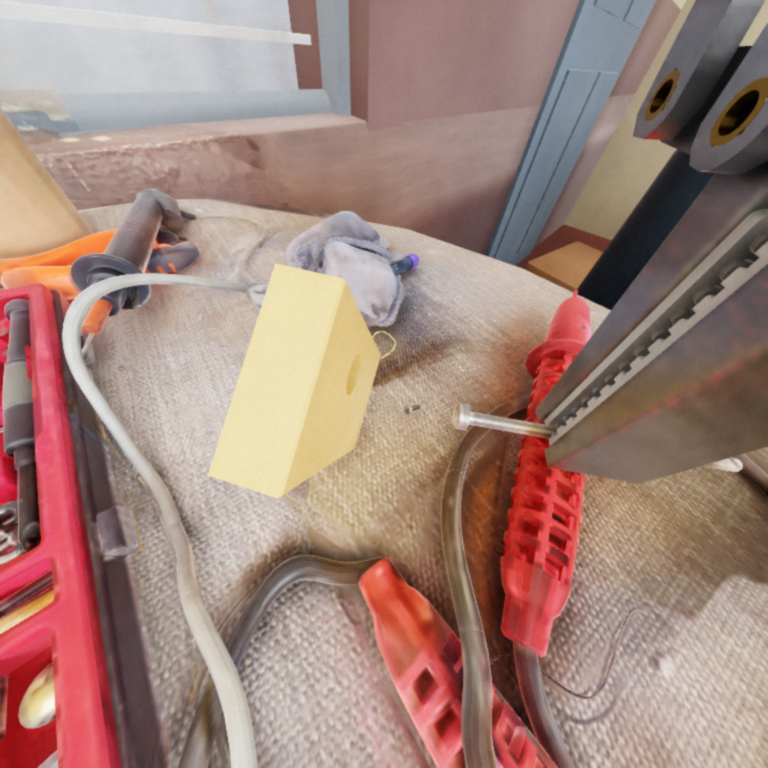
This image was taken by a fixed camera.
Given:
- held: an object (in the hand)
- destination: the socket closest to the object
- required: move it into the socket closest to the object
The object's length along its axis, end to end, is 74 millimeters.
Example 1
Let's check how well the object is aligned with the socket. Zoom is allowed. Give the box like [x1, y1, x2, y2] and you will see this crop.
[260, 250, 600, 590]
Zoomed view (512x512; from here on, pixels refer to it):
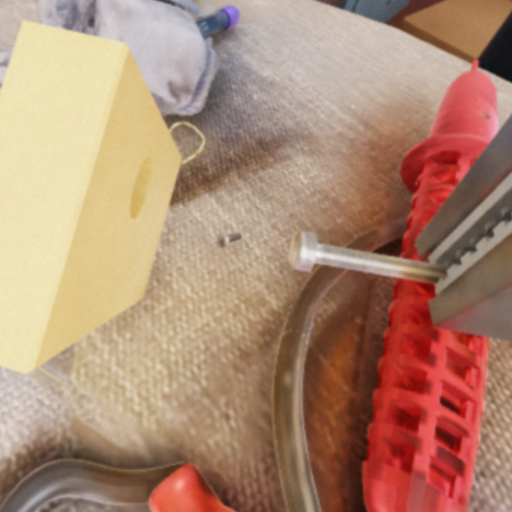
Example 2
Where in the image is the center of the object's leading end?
(292, 248)
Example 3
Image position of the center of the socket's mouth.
(141, 187)
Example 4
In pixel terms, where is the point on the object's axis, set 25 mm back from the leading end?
(431, 273)
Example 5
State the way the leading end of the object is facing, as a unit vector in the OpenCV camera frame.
[-0.98, -0.17, 0.06]
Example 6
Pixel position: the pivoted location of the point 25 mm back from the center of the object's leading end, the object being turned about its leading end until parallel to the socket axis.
(432, 286)
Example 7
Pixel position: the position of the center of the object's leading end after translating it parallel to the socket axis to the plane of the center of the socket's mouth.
(133, 205)
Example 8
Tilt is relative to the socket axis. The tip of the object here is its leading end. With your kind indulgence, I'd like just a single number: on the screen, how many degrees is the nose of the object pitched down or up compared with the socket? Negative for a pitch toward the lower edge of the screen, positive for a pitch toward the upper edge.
-5°
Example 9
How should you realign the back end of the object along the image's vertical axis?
Tilt it down
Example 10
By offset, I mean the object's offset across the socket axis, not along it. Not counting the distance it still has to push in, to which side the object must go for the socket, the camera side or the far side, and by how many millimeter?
To the far side, 2.8 mm.
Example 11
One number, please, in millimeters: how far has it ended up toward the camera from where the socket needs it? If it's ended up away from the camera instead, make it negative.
+2.8 mm
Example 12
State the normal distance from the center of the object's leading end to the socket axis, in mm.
4.8 mm
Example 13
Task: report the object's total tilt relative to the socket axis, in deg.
6 degrees
